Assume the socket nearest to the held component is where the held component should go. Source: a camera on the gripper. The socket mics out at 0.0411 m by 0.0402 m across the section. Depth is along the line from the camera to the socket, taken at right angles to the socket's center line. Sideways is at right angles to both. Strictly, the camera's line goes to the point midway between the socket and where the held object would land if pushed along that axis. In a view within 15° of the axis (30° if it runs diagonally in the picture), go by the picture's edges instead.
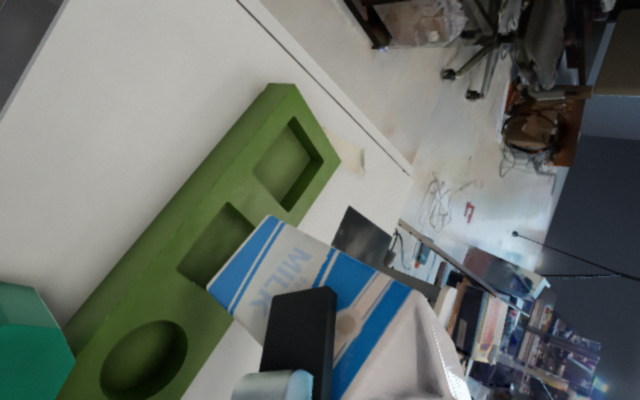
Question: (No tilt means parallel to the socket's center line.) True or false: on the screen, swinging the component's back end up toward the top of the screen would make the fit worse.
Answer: False
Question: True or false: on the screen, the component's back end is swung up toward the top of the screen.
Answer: False
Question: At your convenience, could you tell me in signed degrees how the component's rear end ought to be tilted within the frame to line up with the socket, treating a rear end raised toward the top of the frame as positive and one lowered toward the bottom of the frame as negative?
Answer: +5°
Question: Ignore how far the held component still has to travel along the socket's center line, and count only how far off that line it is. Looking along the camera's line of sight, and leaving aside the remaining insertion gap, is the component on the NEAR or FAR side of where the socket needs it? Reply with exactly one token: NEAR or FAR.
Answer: NEAR
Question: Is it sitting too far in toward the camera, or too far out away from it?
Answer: Too far in toward the camera
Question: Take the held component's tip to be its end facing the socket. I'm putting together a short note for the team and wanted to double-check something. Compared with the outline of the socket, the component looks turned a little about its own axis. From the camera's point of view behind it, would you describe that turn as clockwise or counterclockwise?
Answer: Clockwise
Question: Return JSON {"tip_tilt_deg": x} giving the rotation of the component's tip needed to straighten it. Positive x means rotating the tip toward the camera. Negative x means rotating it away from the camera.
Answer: {"tip_tilt_deg": 5}
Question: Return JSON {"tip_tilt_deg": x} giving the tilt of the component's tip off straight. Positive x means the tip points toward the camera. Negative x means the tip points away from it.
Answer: {"tip_tilt_deg": -5}
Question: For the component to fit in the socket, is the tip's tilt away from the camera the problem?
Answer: Yes
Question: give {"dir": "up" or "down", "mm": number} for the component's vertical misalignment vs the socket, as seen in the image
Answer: {"dir": "up", "mm": 1}
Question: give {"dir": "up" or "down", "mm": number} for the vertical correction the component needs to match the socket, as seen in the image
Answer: {"dir": "down", "mm": 1}
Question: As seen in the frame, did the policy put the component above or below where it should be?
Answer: Above
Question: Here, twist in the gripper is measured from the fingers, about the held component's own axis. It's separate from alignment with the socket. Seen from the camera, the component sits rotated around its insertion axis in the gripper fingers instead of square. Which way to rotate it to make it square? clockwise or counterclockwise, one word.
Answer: counterclockwise
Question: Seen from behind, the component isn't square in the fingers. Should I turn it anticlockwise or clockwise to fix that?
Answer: anticlockwise
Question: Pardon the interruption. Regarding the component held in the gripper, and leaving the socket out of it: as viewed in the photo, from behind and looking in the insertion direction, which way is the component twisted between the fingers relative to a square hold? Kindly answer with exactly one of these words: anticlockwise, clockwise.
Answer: clockwise
